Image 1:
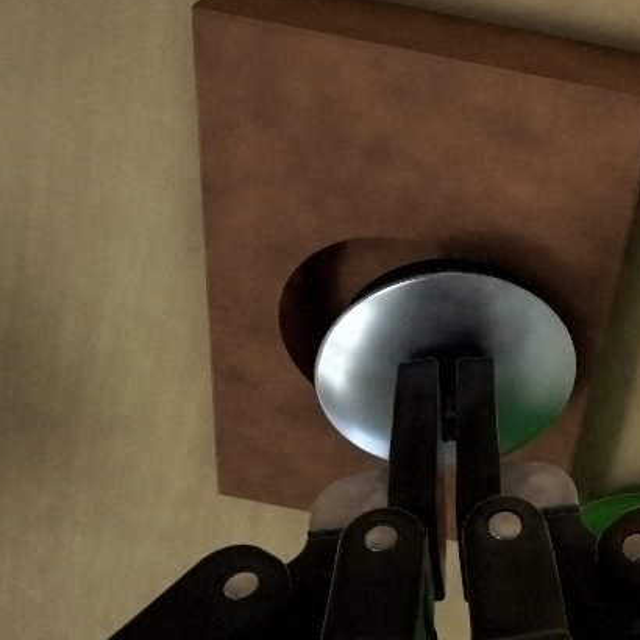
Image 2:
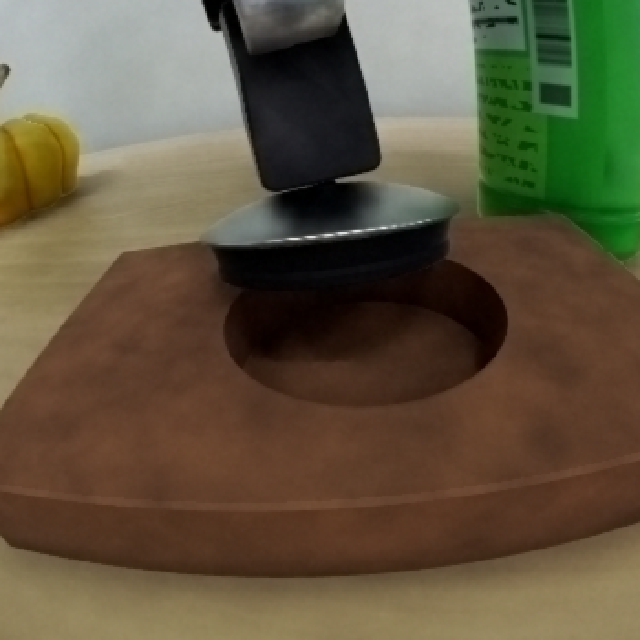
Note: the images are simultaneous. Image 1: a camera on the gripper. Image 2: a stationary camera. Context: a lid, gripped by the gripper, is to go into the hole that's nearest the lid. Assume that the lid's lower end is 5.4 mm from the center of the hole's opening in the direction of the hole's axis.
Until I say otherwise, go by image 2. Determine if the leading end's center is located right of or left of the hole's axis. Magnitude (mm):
left, 5.1 mm
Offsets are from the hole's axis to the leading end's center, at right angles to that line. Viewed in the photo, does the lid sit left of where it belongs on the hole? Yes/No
Yes
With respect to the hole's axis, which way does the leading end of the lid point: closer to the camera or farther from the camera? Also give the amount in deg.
closer, 13 deg
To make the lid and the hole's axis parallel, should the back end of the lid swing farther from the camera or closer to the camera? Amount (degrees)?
closer, 13 deg
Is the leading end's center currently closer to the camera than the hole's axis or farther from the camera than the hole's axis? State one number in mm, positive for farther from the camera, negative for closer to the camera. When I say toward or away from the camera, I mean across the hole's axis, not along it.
10.7
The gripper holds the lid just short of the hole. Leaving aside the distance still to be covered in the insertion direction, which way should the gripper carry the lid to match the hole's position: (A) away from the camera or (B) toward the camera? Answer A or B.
B
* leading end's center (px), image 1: [447, 349]
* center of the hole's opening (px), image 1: [400, 338]
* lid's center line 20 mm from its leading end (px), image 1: [448, 420]
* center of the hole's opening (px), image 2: [364, 306]
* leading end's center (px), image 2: [334, 256]
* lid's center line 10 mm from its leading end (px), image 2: [327, 207]
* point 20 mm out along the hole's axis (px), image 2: [358, 201]
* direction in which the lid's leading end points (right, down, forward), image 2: [0.14, 0.94, 0.31]
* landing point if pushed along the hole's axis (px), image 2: [336, 280]
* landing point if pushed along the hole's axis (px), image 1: [452, 332]
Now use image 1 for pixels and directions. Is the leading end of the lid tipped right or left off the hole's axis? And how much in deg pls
left, 13 deg
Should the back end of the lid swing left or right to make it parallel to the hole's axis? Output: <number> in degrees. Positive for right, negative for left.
-13
